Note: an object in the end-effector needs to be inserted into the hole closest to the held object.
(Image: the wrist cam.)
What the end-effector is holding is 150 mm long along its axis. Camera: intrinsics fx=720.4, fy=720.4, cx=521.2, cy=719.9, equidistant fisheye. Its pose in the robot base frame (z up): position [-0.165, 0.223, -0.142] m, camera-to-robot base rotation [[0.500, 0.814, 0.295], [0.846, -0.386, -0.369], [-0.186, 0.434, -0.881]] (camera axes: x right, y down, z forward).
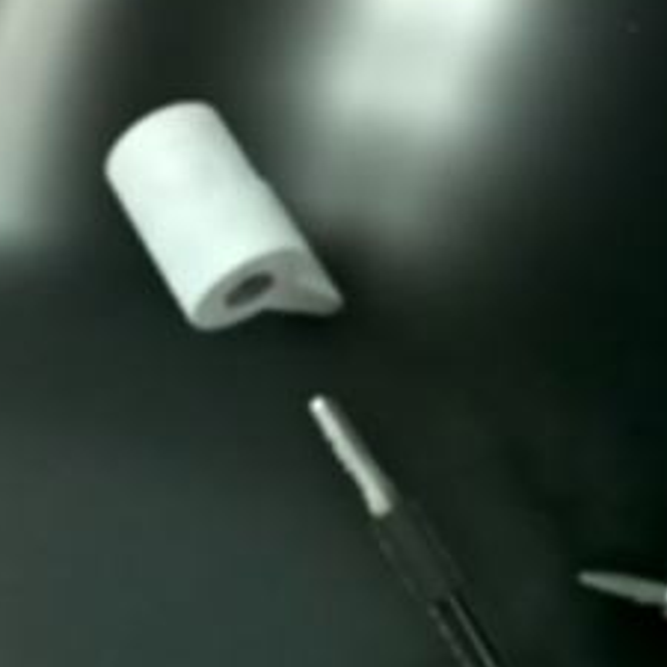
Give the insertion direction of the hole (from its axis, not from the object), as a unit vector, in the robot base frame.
[-1.00, 0.00, 0.00]
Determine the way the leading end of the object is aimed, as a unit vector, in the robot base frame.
[-1.00, 0.00, 0.00]
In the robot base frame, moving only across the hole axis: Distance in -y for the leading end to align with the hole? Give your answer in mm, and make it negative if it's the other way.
+0.8
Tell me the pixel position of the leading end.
(319, 400)
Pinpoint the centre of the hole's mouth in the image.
(250, 289)
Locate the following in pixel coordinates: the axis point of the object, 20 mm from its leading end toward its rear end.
(387, 510)
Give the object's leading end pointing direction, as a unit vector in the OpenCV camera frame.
[-0.50, -0.81, -0.30]
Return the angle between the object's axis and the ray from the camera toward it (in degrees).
77
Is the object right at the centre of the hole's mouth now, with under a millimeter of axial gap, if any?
no
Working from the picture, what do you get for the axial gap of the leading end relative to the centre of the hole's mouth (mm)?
22.8
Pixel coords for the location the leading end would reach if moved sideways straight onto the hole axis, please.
(320, 403)
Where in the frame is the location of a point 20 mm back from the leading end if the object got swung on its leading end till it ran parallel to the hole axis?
(386, 510)
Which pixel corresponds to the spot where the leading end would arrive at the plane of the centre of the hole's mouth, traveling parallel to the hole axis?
(248, 285)
